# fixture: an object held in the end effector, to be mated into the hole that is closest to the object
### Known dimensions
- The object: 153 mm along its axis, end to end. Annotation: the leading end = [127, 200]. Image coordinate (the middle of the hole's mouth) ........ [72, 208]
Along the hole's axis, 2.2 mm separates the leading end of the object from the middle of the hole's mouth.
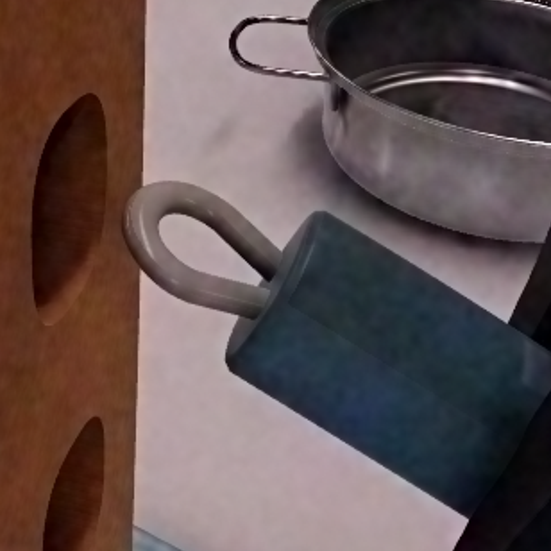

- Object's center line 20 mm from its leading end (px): [344, 333]
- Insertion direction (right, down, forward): [-0.94, -0.19, 0.28]
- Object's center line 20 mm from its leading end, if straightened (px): [383, 244]
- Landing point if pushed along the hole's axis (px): [99, 196]
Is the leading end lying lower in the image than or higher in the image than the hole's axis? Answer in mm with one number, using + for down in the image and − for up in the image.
-1
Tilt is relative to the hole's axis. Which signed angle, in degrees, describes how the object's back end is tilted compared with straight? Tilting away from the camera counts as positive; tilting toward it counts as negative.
+15.2°
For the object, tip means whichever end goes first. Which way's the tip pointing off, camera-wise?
Toward the camera.
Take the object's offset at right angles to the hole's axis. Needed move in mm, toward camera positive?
6 mm
